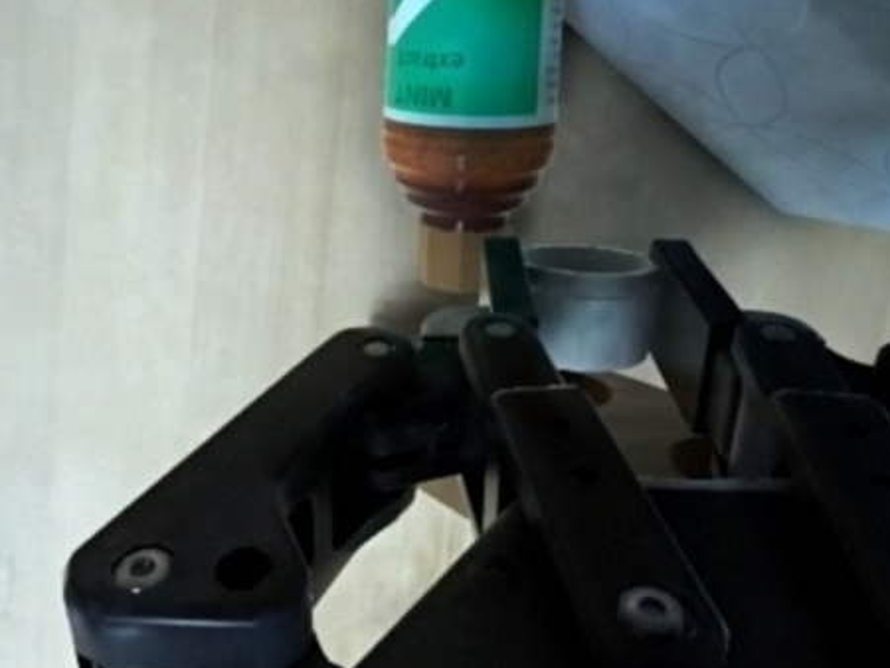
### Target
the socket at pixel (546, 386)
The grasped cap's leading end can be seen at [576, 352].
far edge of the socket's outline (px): [548, 367]
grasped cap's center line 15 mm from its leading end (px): [581, 281]
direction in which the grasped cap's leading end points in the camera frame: [-0.02, 0.98, 0.19]
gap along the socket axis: 14.5 mm
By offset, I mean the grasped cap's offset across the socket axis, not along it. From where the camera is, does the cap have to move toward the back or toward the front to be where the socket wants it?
back
